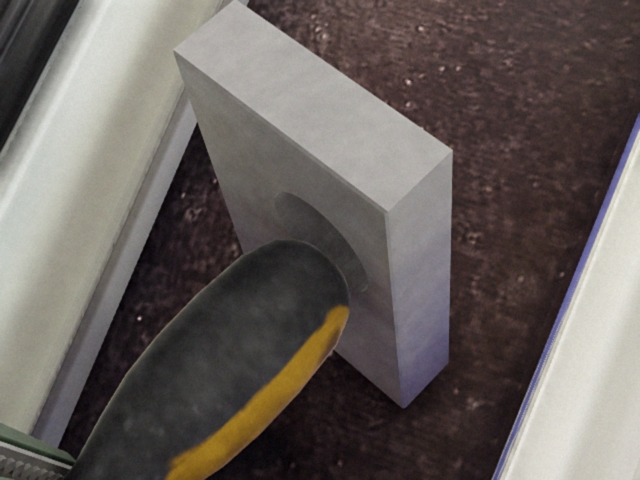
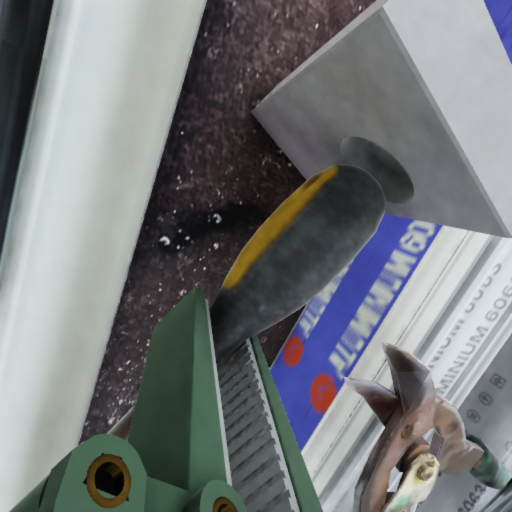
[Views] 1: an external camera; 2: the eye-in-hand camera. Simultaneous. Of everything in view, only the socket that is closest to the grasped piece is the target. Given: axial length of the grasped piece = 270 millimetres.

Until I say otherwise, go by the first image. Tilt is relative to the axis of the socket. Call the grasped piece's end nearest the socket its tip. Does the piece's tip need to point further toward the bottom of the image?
Yes

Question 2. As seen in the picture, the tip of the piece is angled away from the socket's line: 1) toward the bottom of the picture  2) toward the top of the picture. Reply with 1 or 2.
2

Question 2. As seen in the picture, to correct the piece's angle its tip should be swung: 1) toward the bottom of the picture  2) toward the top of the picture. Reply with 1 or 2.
1

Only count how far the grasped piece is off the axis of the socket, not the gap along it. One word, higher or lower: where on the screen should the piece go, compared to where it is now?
higher

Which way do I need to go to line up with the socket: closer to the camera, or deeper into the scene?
Closer to the camera.

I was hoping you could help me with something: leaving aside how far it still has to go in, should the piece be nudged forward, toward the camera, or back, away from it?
forward

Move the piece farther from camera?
No
